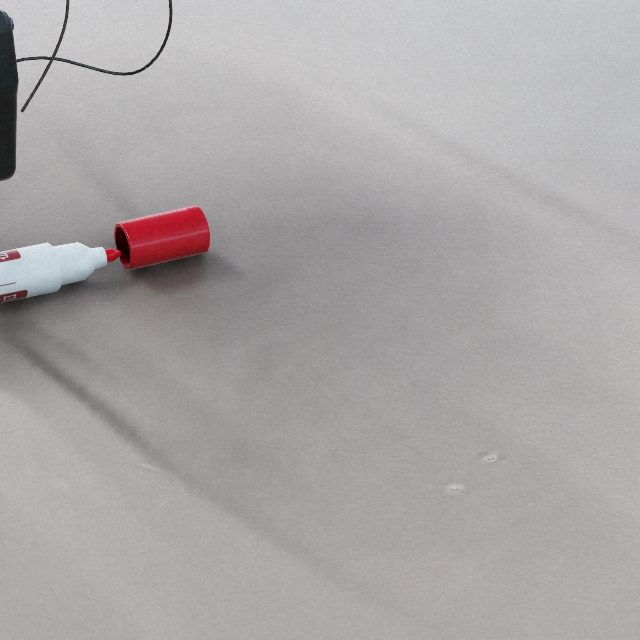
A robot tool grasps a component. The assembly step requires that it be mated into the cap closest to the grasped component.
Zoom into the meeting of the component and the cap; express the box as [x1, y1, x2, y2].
[20, 190, 160, 330]
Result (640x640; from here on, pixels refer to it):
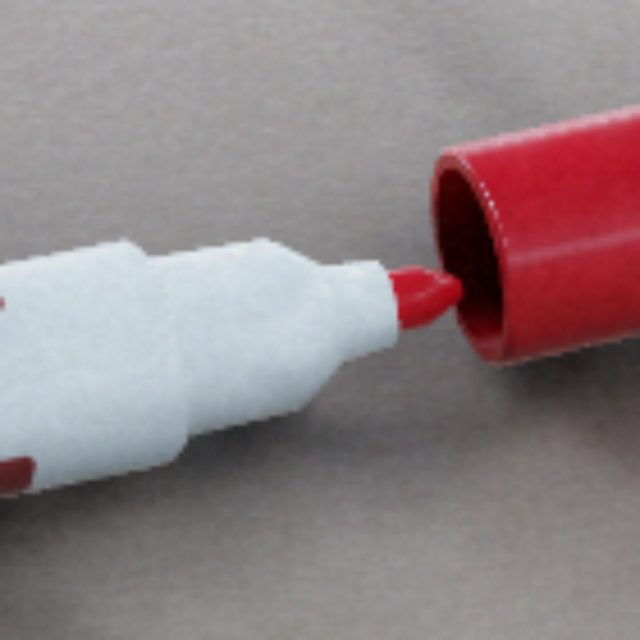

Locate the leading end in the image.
(458, 288)

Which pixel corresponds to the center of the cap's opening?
(469, 258)

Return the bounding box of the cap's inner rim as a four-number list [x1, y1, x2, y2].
[436, 167, 503, 349]

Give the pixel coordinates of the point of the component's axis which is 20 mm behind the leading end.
(203, 340)

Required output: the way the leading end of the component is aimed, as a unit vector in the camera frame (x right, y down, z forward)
[0.90, -0.20, 0.38]

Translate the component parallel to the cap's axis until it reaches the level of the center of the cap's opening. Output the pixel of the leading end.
(475, 284)

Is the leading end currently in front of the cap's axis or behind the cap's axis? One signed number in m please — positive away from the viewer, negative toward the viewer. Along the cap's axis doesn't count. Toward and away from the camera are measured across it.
-0.0001

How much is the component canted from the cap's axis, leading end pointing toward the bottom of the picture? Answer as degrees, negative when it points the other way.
1

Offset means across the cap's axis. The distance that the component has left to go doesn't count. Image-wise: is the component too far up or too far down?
Too far down

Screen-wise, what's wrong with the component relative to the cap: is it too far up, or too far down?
It's too far down on the screen.
